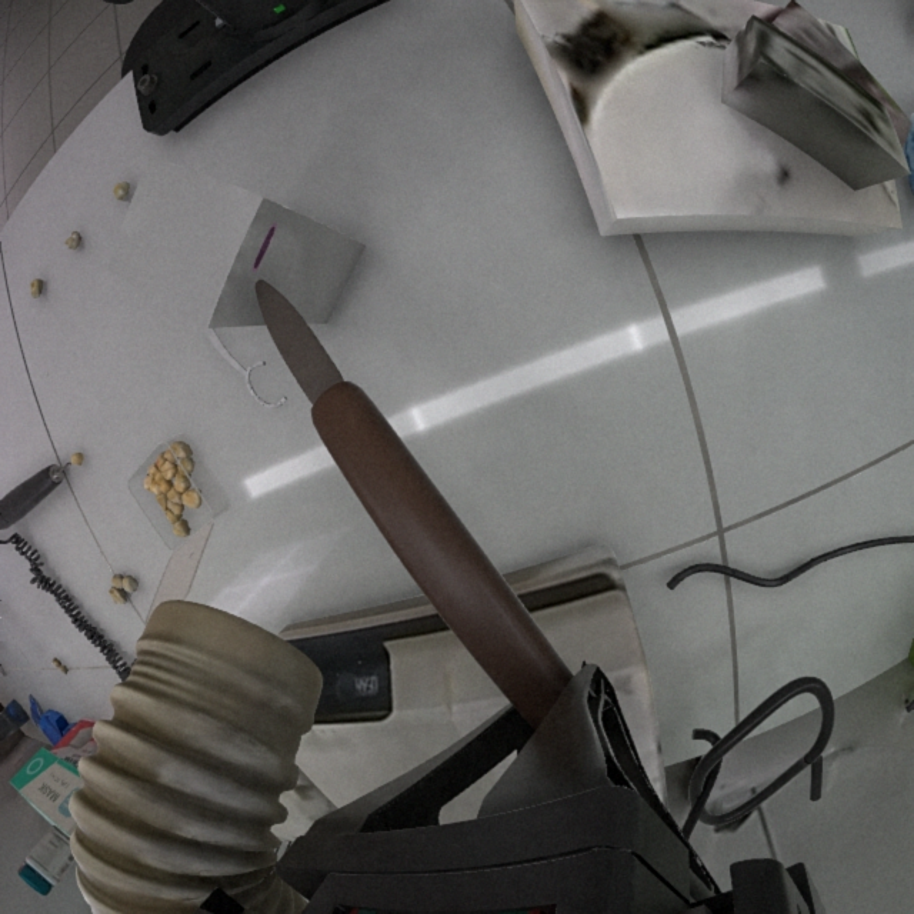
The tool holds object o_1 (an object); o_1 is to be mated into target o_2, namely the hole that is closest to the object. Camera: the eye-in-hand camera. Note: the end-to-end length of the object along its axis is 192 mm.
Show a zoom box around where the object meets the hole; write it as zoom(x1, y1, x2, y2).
zoom(200, 220, 430, 450)
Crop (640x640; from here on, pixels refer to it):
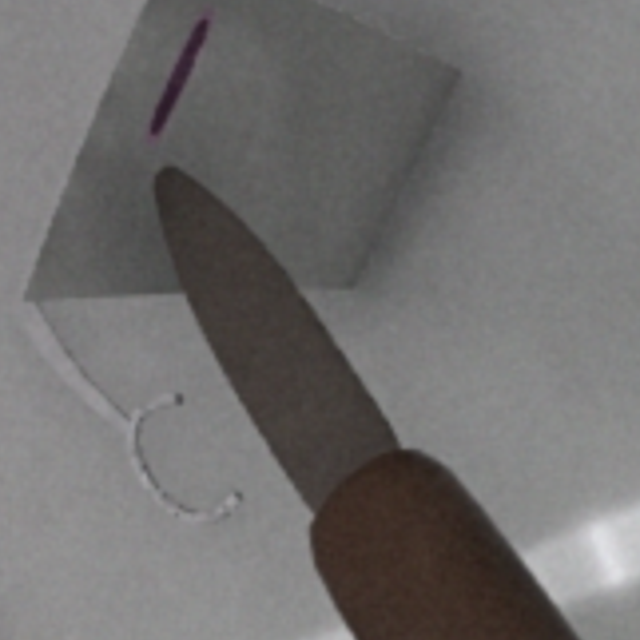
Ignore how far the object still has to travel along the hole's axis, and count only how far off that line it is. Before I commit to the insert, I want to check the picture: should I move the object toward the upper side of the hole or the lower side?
Move it toward the upper side in the picture.
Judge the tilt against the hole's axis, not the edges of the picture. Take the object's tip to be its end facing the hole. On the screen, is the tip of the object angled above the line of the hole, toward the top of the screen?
Yes
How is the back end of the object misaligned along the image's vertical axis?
Tilted down
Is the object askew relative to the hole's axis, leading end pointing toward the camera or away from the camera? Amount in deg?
Away, 8°
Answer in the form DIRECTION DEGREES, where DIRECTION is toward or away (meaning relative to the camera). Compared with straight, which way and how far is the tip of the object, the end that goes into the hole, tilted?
away 8
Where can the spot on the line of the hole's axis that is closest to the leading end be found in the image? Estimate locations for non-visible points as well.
[209, 91]
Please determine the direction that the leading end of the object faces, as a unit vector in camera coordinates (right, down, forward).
[-0.58, -0.81, 0.04]
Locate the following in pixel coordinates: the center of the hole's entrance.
[179, 77]
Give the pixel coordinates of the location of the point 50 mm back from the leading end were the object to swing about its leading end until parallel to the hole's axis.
[562, 386]
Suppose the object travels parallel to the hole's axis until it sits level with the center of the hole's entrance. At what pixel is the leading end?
[130, 157]
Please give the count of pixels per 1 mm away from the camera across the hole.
4.8
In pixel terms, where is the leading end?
[160, 172]
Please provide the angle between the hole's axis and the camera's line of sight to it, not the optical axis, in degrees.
57°
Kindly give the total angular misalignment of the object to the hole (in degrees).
25°
